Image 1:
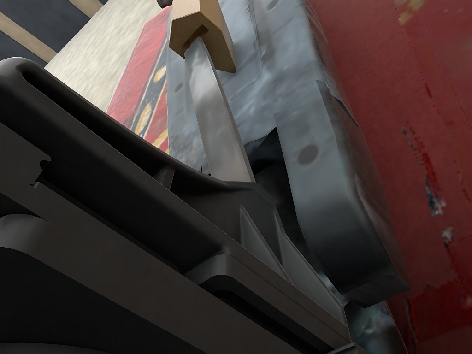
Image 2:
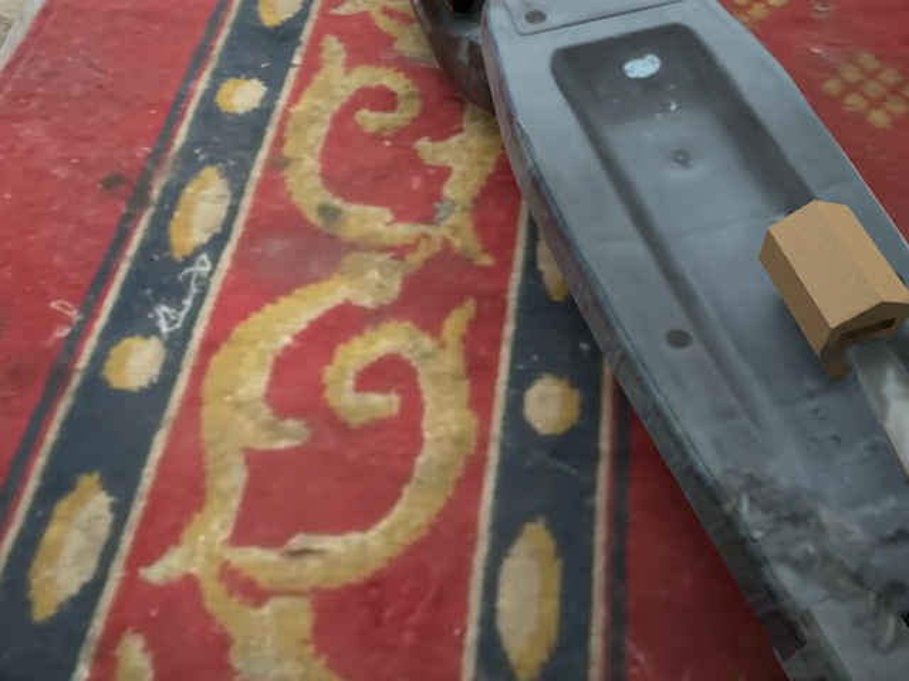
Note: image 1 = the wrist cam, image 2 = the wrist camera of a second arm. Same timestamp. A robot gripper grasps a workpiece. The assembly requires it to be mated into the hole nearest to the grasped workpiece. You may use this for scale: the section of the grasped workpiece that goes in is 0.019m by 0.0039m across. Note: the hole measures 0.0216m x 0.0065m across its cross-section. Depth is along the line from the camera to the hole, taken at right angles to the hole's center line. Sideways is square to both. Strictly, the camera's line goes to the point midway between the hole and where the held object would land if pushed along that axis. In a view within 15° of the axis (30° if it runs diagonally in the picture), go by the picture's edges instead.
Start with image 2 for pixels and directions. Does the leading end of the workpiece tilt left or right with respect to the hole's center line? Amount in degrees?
4° right

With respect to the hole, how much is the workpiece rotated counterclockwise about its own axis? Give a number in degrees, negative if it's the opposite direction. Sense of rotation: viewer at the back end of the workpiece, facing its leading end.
-1

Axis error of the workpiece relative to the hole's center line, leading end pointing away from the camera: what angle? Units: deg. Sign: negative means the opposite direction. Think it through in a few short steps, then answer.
If it were straight, the workpiece would be seen about 68° from end-on
It's seen about 78° from end-on
Its back end leans 78 - 68 = 10° farther from the camera, so its leading end points closer to the camera
=> -10
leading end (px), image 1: (192, 45)
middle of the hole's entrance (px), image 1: (194, 39)
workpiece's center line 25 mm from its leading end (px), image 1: (199, 69)
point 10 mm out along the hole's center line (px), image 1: (194, 46)
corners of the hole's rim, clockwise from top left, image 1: (201, 23), (209, 30), (188, 53), (180, 47)
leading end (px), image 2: (863, 342)
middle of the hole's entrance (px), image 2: (866, 330)
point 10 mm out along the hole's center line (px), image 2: (881, 353)
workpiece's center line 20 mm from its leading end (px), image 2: (891, 393)
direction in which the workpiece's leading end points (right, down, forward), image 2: [-0.31, -0.88, 0.37]
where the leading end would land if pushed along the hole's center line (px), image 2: (858, 333)
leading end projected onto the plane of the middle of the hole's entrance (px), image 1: (192, 42)

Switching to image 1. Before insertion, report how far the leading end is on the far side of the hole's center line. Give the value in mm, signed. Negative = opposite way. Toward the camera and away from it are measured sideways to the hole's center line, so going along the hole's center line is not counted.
+2.6

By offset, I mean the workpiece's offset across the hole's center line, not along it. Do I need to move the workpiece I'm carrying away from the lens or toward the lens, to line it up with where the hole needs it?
I need to move it toward the lens.

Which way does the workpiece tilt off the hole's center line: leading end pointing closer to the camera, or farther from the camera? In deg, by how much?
6° closer

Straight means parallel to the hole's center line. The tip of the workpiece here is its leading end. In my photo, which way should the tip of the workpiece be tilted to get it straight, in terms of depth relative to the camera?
Away from the camera
